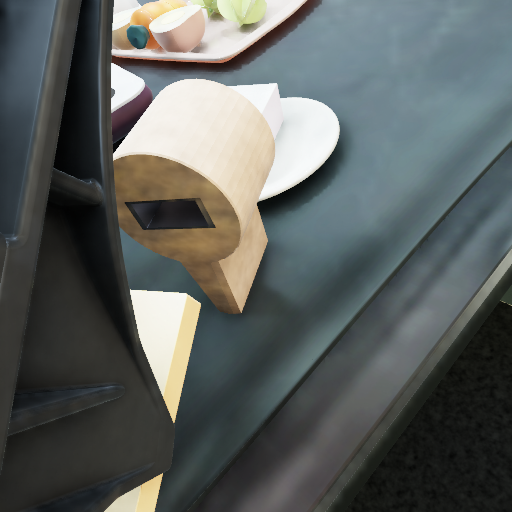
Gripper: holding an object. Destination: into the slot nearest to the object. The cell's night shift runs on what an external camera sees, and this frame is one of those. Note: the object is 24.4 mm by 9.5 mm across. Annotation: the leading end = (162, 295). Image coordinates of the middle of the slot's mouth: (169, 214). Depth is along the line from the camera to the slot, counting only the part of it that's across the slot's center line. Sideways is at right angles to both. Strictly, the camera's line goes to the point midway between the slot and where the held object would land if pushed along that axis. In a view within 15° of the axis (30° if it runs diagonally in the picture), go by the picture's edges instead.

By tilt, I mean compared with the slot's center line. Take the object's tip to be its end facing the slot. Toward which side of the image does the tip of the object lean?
Left
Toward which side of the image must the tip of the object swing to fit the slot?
Right
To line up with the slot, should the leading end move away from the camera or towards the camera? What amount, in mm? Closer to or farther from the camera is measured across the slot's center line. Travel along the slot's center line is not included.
Towards, 3.9 mm
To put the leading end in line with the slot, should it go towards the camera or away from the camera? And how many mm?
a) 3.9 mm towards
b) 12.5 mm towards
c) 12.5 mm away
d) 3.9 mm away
a
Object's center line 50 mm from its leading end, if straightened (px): (85, 447)
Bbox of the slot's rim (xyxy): [130, 200, 209, 227]
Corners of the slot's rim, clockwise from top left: (130, 204), (195, 200), (209, 225), (146, 227)
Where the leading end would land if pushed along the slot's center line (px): (193, 234)
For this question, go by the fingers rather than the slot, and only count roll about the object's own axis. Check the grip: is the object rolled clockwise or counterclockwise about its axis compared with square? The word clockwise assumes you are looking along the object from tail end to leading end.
Clockwise
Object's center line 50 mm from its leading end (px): (120, 460)
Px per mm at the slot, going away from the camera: 1.7
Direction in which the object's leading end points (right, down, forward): [0.17, -0.92, 0.35]
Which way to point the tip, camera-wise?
Away from the camera.
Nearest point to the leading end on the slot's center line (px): (135, 275)
